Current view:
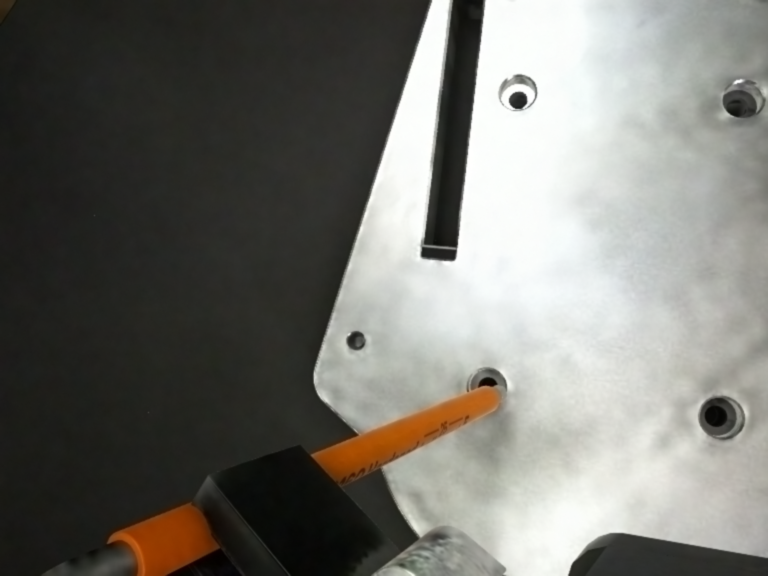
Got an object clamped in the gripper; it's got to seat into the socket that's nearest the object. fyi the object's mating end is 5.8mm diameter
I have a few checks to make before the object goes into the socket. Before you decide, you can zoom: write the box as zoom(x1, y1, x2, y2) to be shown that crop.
zoom(450, 310, 590, 450)
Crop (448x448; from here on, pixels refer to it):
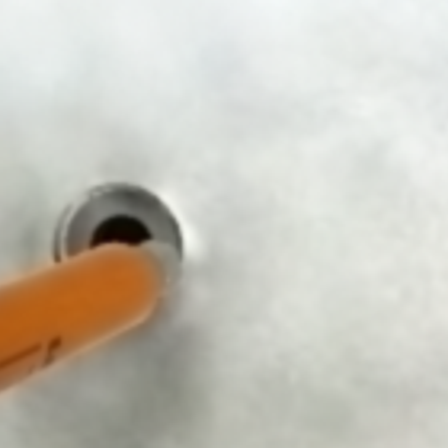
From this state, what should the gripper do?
Swing the object's back end 17.4° right and 7.7° up in the image, pivoting on its leading end. Shift the object 5.0 mm left. Then slide it straight in.
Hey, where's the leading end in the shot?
(162, 265)
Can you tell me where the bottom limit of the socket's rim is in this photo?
(118, 307)
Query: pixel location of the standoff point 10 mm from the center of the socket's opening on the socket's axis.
(110, 249)
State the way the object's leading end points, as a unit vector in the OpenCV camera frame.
[0.49, -0.02, 0.87]
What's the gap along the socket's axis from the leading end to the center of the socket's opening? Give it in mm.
Unclear when looking along the axis: roughly 0 to 22 mm. A side view would help.
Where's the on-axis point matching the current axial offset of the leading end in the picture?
(109, 249)
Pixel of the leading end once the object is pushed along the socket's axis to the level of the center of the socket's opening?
(167, 262)
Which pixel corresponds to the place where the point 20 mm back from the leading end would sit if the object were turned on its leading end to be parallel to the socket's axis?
(151, 270)
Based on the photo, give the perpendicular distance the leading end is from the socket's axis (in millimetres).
5.2
